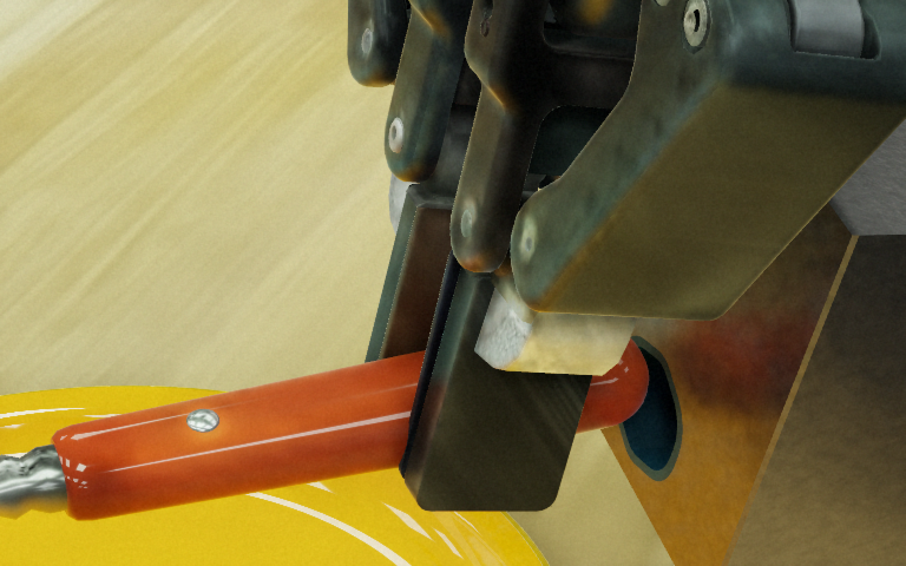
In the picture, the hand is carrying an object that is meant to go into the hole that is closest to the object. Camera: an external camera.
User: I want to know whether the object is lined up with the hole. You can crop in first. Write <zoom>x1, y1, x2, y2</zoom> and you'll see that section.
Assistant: <zoom>260, 66, 760, 566</zoom>
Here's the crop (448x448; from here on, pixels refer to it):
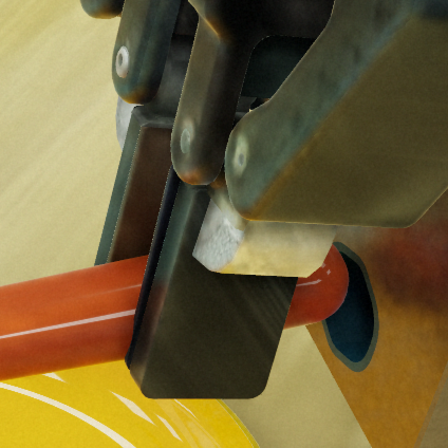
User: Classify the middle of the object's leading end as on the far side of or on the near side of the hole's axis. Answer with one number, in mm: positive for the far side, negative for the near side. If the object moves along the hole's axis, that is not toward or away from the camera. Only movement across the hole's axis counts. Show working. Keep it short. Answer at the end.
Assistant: Leading end at [342, 267], hole at [346, 306]
Gap along the axis ≈ 2.6 mm
Pushed straight in, it lands at [356, 266]
Its miss has a component of 11.7 px to the near side
Scale that way ≈ 2.78 px/mm
Offset = 11.7 / 2.78 = 4.2 mm
=> -4.2
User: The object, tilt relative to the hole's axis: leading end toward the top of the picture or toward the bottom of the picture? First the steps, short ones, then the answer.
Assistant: Leading end at [342, 267]
50 mm back along its center line: [51, 324]
If it were straight, that would be at [56, 279]
The difference has a component of 44.7 px toward the bottom of the picture
At about 6.39 px/mm, that's 44.7 / 6.39 = 7.0 mm
Its back end leans asin(7.0 / 50) = 8° that way, so its leading end points toward the top of the picture
=> Up
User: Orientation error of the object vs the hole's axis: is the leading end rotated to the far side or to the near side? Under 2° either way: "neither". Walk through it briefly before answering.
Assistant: If it were straight, the object would be seen about 63° from end-on
It's seen about 69° from end-on
Its back end leans 69 - 63 = 6° to the far side, so its leading end points to the near side
=> Near side
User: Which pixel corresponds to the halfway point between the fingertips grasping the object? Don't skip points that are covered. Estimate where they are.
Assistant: [168, 350]
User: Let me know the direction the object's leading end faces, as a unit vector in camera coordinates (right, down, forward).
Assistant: [0.94, -0.17, 0.30]
